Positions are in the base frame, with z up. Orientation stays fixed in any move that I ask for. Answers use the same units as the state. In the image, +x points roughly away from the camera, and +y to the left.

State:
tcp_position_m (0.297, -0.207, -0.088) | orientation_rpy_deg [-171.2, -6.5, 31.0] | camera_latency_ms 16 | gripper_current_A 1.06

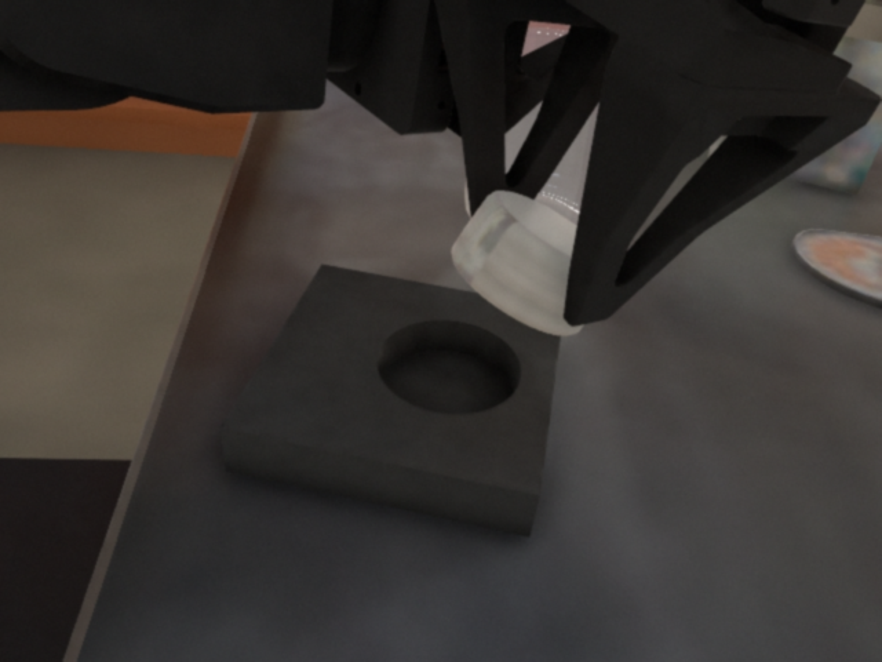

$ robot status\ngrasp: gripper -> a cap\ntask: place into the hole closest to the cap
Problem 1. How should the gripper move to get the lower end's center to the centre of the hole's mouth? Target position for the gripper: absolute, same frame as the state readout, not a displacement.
(0.297, -0.191, -0.116)
